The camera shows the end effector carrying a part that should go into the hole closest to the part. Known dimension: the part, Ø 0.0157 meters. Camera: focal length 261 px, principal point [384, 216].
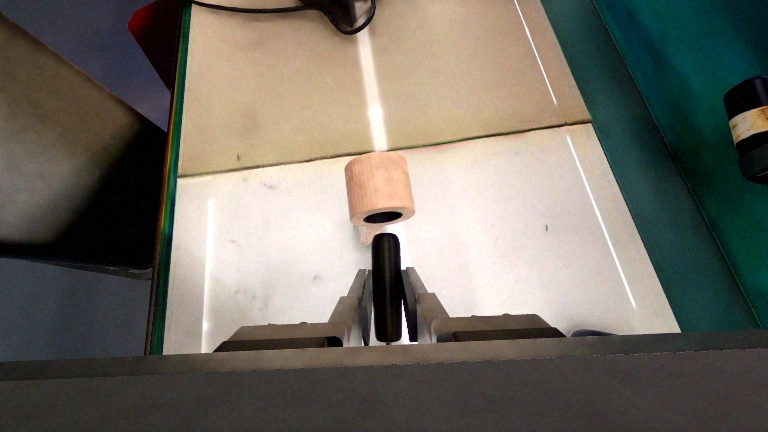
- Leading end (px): [385, 234]
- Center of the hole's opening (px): [383, 217]
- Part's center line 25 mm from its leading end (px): [386, 281]
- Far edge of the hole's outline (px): [383, 222]
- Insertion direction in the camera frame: [-0.14, -0.95, 0.28]
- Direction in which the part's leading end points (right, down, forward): [-0.03, -0.96, 0.27]
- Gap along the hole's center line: 9 mm
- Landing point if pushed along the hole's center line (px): [382, 217]
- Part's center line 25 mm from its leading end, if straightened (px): [392, 281]
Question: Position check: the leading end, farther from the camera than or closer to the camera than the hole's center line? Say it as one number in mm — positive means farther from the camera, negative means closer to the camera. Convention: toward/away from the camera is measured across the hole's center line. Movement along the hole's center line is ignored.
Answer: 0
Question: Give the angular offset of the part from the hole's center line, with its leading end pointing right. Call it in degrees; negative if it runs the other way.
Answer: 6.4
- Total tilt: 6.4°
